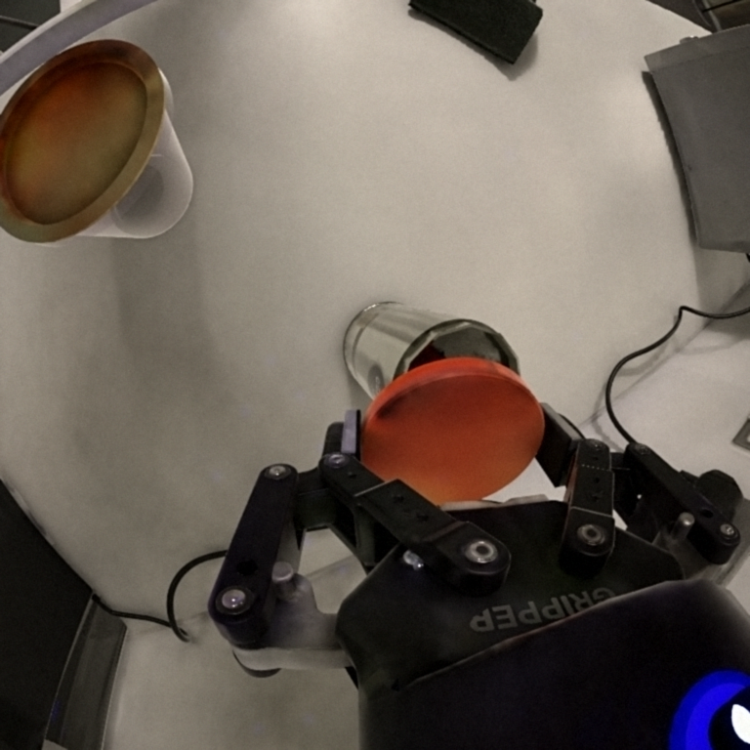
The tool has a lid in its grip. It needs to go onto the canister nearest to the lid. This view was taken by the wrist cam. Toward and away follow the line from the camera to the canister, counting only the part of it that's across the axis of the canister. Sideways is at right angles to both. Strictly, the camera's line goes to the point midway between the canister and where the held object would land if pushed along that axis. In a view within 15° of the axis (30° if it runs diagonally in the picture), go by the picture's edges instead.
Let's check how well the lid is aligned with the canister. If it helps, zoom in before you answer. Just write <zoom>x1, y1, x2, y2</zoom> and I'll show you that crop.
<zoom>220, 270, 600, 650</zoom>
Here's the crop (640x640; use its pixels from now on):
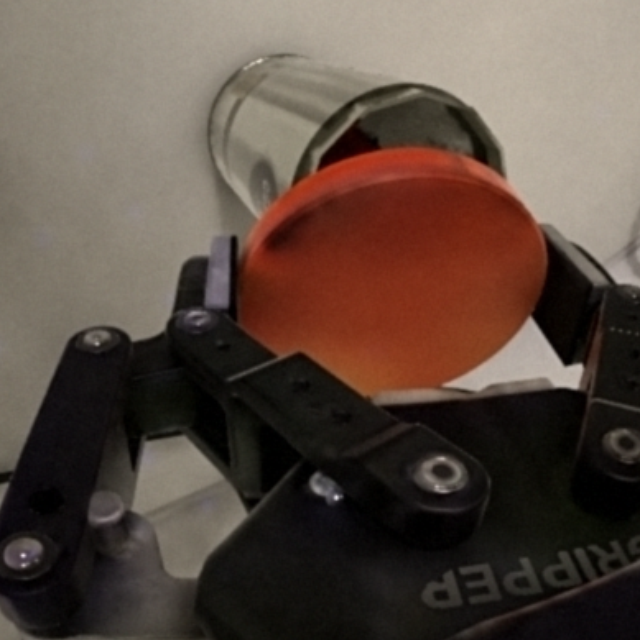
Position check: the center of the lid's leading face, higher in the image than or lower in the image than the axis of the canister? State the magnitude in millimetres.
18.7 mm lower
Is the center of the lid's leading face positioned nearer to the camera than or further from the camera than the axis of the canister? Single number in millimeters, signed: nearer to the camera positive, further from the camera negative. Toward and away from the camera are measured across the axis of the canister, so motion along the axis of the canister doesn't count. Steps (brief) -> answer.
Leading end at [389, 278], canister at [415, 210]
Gap along the axis ≈ 24.5 mm
Pushed straight on, it lands at [351, 244]
Its miss has a component of 31.6 px nearer to the camera
Scale that way ≈ 2.91 px/mm
Offset = 31.6 / 2.91 = 10.9 mm
Answer: 10.9
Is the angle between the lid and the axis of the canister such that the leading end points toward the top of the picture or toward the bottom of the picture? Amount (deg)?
23° up
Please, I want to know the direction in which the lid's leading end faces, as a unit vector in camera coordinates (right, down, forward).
[-0.03, -0.56, 0.83]
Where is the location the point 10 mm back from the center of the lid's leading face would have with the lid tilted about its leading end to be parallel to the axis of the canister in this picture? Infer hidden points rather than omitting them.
[408, 294]
